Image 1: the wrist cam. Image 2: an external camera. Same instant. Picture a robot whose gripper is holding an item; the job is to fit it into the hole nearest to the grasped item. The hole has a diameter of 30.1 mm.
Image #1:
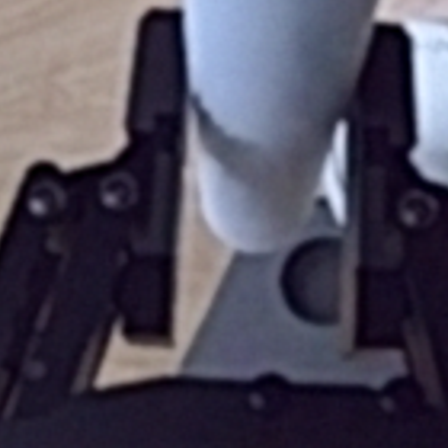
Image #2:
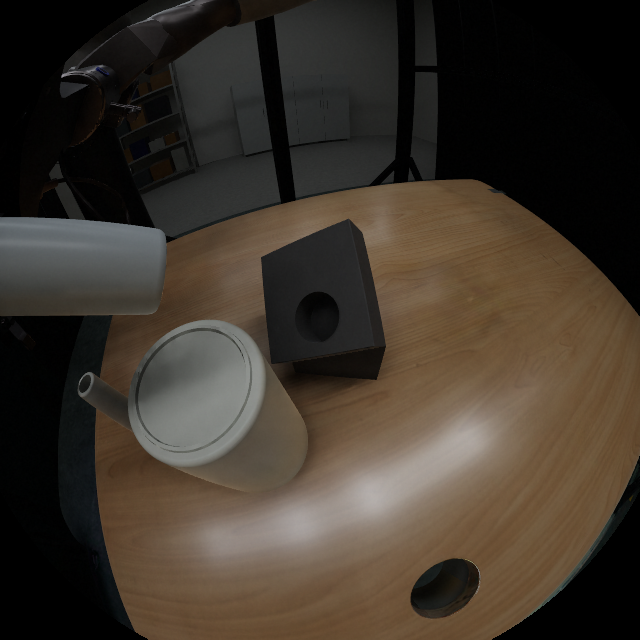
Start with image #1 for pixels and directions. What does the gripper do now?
Tilt the item's back end 11° left, pivoting on its leading end. Shift the item 6.3 mm right. Then guide it straight in.

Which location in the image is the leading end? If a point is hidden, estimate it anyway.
(256, 201)

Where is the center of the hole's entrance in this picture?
(324, 280)

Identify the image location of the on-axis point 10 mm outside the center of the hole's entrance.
(321, 274)

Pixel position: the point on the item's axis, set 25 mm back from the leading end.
(260, 170)

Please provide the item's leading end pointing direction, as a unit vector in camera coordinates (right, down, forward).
[-0.03, 0.40, 0.92]

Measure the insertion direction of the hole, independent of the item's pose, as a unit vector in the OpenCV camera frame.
[0.16, 0.41, 0.90]

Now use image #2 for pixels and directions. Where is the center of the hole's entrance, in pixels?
(316, 316)

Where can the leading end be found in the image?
(157, 271)

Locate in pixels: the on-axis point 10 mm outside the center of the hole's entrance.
(306, 315)

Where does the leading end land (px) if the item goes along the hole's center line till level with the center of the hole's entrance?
(324, 311)

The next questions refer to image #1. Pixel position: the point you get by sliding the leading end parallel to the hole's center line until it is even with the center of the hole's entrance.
(305, 279)
